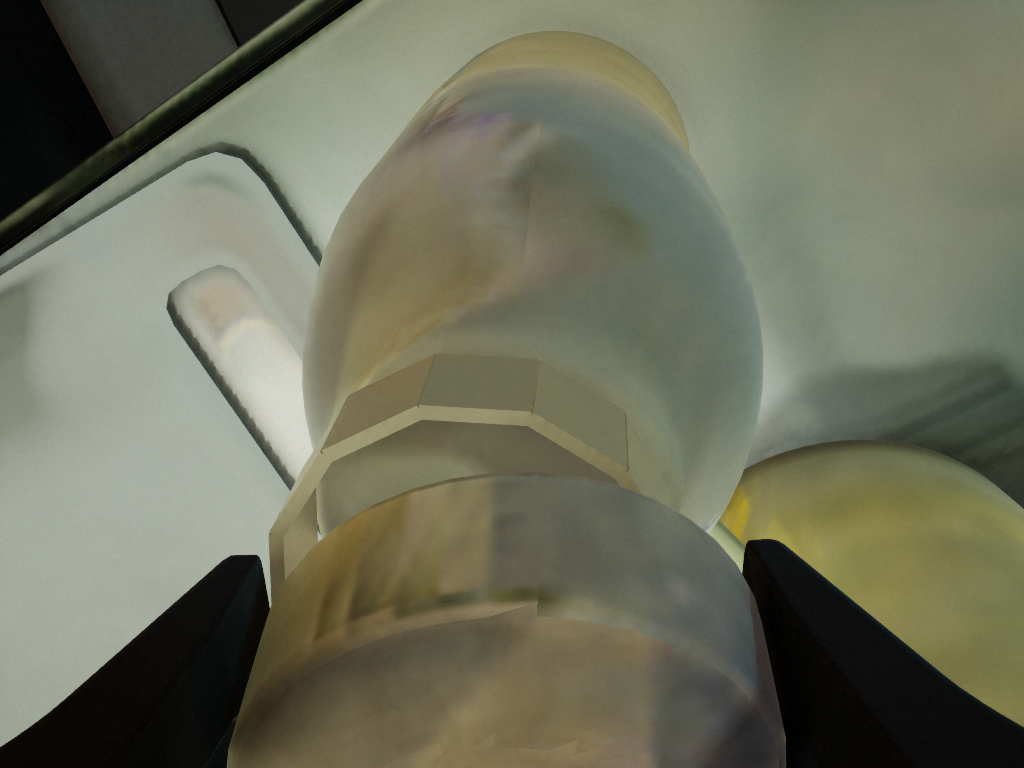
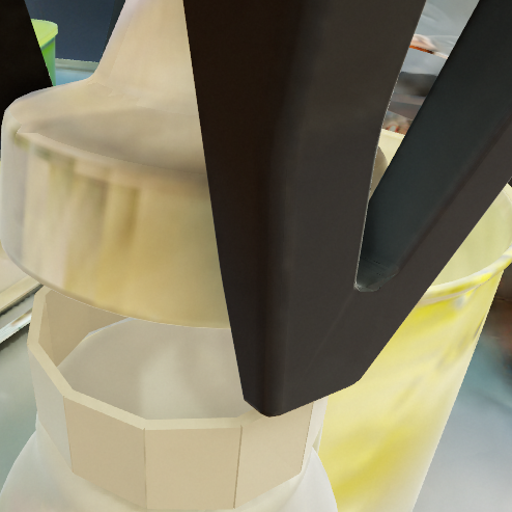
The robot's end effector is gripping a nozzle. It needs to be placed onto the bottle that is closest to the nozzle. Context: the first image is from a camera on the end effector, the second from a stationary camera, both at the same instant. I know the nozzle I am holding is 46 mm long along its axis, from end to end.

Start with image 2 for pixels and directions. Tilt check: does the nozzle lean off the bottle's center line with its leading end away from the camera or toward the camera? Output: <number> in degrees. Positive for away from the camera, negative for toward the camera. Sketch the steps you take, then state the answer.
If it were straight, the nozzle would be seen about 56° from end-on
It's seen about 67° from end-on
Its rear end leans 67 - 56 = 11° away from the camera, so its leading end points toward the camera
Answer: -11
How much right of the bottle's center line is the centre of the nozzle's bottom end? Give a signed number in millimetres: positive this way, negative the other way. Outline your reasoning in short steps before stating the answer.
Leading end at (172, 249), bottle at (178, 313)
Gap along the axis ≈ 6.6 mm
Pushed straight on, it lands at (172, 291)
Its miss has a component of 6.9 px left
Scale that way ≈ 7.72 px/mm
Offset = 6.9 / 7.72 = 0.9 mm
Answer: -0.9
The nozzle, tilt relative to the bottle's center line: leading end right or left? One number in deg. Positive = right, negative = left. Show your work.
Leading end at (172, 249)
20 mm back along its center line: (188, 88)
If it were straight, that would be at (173, 97)
The difference has a component of 15.3 px right
At about 8.98 px/mm, that's 15.3 / 8.98 = 1.7 mm
Its rear end leans asin(1.7 / 20) = 5° that way, so its leading end points left
Answer: -5
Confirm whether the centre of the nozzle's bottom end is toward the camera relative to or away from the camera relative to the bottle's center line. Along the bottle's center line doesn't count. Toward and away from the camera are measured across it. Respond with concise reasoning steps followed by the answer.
Image 2: leading end at (172, 249), bottle at (178, 313)
Image 1: leading end at (511, 654), bottle at (469, 593)
Let g be the gap along the axis, d the offset away from image 2's camera, and s the offset to the right in image 2
s ≈ -0.9 mm
In image 2 it looks 8.1 mm out along the axis: 0.78 g + 0.63 d = 8.1
In image 1 it looks 4.6 mm across the axis (right is positive): 0.9 d - 0.45 s = 4.6
Solving: g = 6.6 mm, d = 4.7 mm
Answer: Away
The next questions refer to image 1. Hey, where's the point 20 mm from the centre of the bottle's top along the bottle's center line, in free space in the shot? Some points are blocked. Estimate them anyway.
(445, 726)
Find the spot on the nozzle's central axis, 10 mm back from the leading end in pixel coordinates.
(514, 740)
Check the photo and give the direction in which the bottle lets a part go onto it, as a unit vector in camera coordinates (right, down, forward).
[0.07, -0.37, 0.93]
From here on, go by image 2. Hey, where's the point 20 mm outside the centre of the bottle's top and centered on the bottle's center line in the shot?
(180, 172)
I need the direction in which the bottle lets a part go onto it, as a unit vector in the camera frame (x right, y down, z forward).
[0.05, 0.81, 0.59]
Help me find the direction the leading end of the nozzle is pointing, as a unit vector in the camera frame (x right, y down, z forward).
[-0.05, 0.90, 0.44]
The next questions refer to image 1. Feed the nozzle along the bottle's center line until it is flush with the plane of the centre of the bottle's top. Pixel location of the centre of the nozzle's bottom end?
(516, 614)
